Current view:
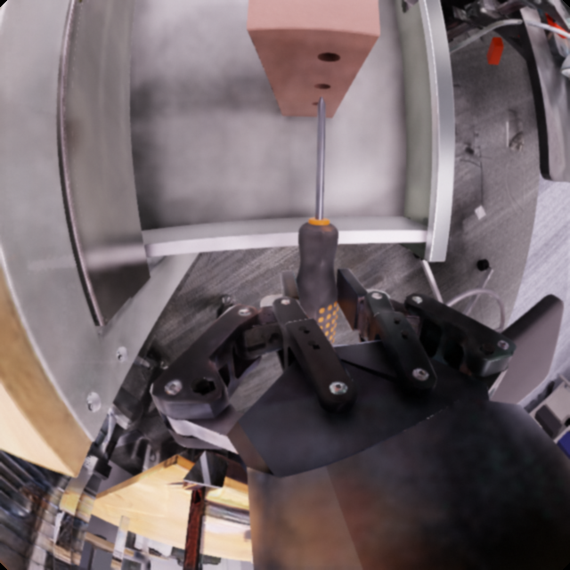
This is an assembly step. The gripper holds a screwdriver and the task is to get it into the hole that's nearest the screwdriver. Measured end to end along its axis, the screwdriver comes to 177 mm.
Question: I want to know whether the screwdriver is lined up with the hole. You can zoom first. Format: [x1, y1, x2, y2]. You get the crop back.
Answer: [260, 60, 360, 160]
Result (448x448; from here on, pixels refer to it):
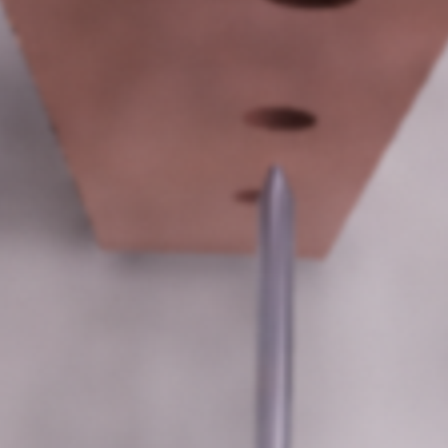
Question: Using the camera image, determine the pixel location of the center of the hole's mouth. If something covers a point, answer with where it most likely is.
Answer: [279, 119]
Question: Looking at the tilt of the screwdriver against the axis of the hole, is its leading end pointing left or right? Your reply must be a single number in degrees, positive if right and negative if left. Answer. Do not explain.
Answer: -1
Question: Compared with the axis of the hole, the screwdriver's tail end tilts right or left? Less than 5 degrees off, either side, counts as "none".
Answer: none
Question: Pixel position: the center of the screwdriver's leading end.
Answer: [276, 167]
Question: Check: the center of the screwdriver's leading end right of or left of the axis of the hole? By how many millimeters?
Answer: left, 0.3 mm
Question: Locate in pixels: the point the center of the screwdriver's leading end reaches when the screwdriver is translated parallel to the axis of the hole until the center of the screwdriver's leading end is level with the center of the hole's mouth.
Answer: [277, 112]
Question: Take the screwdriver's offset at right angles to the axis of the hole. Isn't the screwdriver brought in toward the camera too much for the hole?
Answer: Yes
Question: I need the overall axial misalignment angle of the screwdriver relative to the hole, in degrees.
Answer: 1 degree
